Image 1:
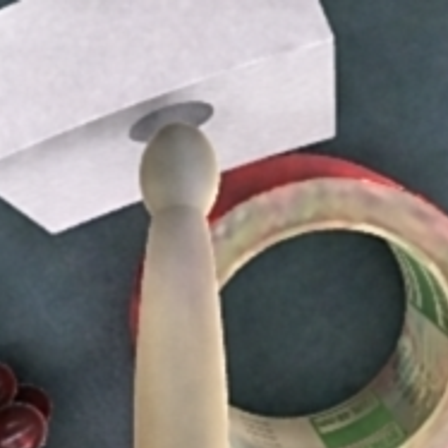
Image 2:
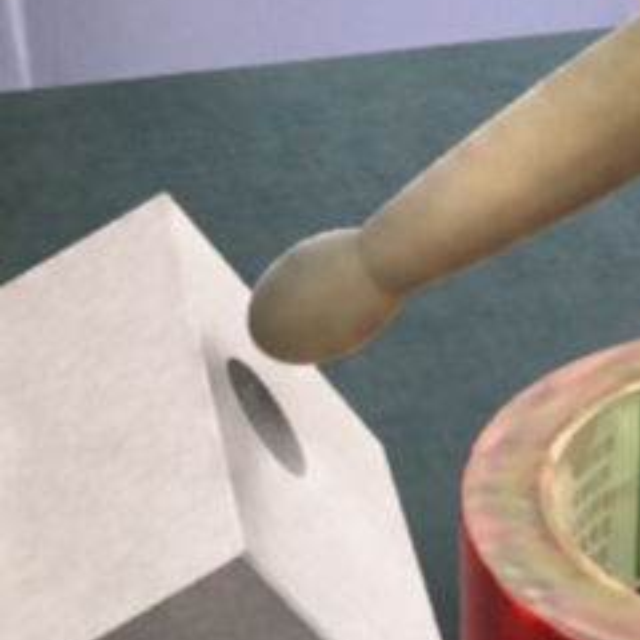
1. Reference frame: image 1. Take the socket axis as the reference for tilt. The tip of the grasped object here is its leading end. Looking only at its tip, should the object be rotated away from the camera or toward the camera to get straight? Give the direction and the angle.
Toward the camera, 13°

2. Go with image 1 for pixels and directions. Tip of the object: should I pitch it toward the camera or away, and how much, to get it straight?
Toward, 13°

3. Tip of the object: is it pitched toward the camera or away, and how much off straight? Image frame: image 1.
Away, 13°

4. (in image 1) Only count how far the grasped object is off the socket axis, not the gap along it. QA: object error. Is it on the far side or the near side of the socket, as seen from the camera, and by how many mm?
Near side, 9.9 mm

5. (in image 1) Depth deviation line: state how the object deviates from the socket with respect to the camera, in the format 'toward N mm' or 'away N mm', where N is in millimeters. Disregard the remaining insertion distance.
toward 9.9 mm

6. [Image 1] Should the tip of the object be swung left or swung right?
It should be swung left.

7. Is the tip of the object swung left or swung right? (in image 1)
It's swung right.

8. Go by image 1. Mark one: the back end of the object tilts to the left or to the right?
left
